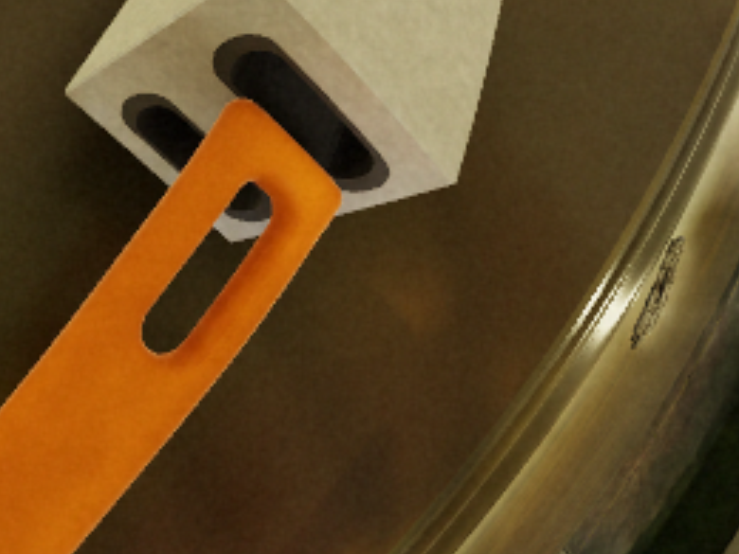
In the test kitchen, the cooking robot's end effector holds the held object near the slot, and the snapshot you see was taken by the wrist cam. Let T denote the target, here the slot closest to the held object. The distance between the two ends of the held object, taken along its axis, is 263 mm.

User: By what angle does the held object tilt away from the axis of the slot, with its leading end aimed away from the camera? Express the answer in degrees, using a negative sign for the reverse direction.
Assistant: -15

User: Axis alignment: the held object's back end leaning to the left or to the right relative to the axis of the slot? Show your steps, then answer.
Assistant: Leading end at (294, 143)
50 mm back along its center line: (65, 456)
If it were straight, that would be at (116, 483)
The difference has a component of 61.2 px to the left
At about 8.53 px/mm, that's 61.2 / 8.53 = 7.2 mm
Its back end leans asin(7.2 / 50) = 8° that way, so its leading end points to the right
Answer: left

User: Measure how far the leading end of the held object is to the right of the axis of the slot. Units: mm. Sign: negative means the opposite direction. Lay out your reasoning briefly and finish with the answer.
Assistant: Leading end at (294, 143), slot at (303, 118)
Gap along the axis ≈ 4.3 mm
Pushed straight in, it lands at (305, 120)
Its miss has a component of 2.7 px to the right
Scale that way ≈ 7.35 px/mm
Offset = 2.7 / 7.35 = 0.4 mm
Answer: +0.4
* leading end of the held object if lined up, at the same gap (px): (292, 141)
